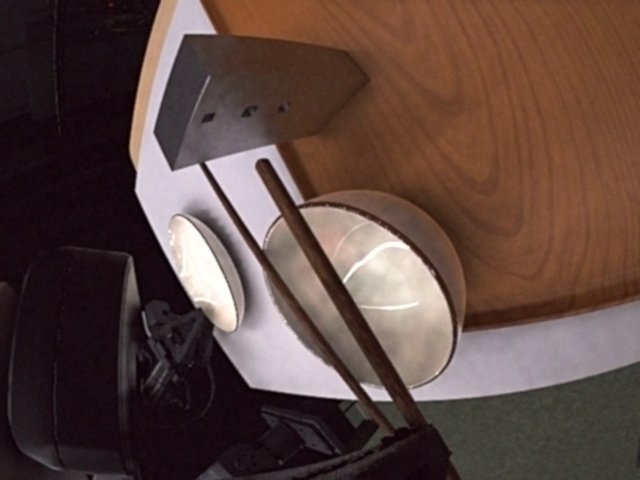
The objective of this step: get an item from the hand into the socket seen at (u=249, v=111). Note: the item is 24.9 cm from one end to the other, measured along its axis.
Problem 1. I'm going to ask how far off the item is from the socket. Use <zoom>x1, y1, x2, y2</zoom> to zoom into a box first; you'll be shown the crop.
<zoom>190, 90, 350, 250</zoom>
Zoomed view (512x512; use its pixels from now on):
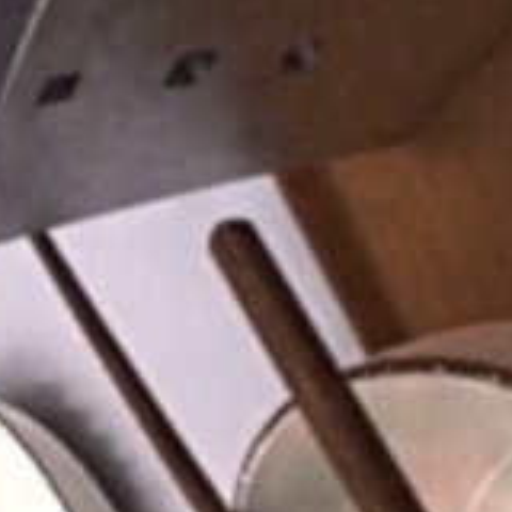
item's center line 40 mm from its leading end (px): (371, 477)

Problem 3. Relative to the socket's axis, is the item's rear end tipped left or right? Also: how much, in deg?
left, 1 degree

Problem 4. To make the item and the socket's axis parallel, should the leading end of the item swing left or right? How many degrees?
left, 1 degree
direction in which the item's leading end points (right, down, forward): [-0.50, -0.82, 0.29]

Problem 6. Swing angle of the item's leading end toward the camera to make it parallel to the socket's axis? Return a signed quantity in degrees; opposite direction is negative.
16

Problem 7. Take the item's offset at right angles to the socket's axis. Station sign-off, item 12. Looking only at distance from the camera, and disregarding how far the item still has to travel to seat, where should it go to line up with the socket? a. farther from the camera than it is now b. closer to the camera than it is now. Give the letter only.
b
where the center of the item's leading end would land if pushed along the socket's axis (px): (153, 111)
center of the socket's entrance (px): (190, 69)
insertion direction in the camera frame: [-0.54, -0.84, 0.02]
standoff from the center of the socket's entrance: 22 mm
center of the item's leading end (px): (227, 232)
